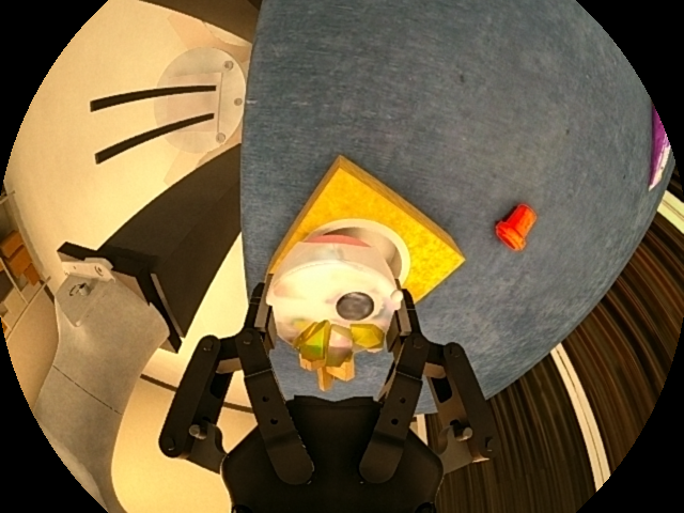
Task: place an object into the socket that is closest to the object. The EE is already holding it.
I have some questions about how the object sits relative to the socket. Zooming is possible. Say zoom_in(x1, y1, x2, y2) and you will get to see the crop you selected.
zoom_in(220, 150, 510, 440)
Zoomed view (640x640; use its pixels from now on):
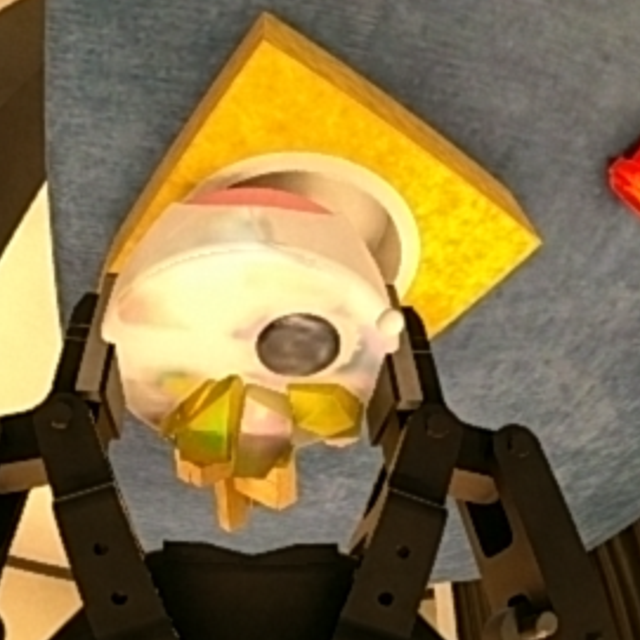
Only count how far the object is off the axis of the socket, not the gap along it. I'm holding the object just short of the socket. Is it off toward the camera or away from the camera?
It's off toward the camera.
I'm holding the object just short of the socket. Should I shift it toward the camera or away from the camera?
I should shift it away from the camera.
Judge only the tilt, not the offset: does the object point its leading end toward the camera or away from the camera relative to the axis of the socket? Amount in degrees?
Away, 4 deg
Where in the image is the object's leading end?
(249, 293)
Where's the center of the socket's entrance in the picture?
(292, 266)
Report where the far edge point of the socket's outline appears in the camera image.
(290, 339)
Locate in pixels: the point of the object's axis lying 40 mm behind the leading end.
(249, 410)
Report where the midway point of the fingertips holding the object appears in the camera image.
(249, 307)
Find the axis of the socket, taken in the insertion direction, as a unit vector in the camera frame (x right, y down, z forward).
[0.00, -0.61, 0.79]
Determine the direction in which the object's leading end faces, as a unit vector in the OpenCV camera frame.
[-0.03, -0.55, 0.83]
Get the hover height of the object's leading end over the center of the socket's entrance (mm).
25.1 mm
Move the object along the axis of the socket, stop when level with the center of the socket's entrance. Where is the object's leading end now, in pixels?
(251, 237)
